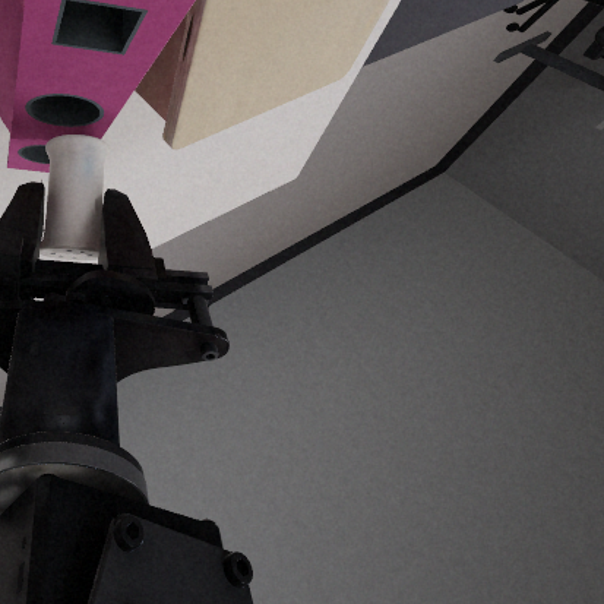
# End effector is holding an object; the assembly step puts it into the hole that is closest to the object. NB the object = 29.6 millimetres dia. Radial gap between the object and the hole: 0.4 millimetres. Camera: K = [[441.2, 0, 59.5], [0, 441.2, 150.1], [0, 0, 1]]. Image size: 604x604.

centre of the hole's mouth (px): [64, 111]
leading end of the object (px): [77, 147]
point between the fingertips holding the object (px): [73, 206]
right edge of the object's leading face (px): [109, 149]
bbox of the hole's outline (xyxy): [29, 95, 99, 125]
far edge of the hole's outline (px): [64, 124]
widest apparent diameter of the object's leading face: 64 px
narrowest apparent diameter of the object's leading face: 25 px
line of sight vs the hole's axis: 66 degrees
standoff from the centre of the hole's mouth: 9.3 mm
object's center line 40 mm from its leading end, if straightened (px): [71, 233]
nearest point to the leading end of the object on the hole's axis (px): [62, 131]
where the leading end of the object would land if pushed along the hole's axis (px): [79, 128]
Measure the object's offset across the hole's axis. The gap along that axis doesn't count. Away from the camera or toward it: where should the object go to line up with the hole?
Toward it
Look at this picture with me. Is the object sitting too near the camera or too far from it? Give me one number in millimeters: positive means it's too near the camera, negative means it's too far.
-18.3 mm
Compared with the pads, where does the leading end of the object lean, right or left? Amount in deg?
0 degrees
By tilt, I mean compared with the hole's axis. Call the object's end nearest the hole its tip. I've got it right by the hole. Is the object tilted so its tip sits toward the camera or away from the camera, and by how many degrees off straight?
Tip away from the camera, 3°
